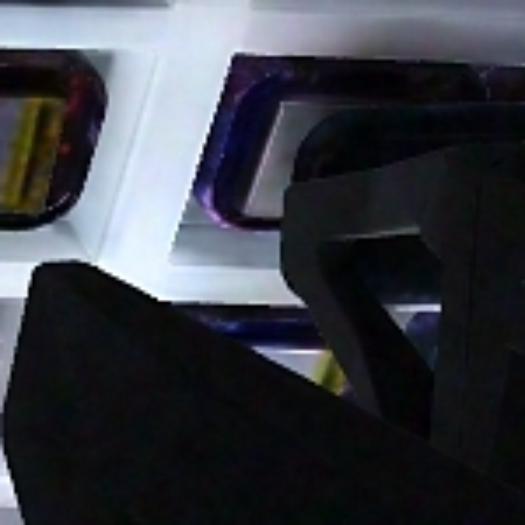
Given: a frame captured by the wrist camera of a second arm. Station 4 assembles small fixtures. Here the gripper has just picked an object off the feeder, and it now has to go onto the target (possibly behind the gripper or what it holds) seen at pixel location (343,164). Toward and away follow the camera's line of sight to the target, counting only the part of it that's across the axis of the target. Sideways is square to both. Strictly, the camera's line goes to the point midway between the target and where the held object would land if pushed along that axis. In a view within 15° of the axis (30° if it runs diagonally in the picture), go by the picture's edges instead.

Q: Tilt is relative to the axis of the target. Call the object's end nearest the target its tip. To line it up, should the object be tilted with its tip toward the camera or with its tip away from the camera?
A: Tilt it 6° with its tip toward the camera.
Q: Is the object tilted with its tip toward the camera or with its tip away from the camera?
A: It's tilted 6° with its tip away from the camera.
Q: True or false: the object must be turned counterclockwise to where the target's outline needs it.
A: False
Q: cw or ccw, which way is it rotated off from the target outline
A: ccw
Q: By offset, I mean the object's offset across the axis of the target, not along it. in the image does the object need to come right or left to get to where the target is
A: left
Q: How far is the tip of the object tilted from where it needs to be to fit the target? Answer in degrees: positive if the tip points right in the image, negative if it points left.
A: -8°
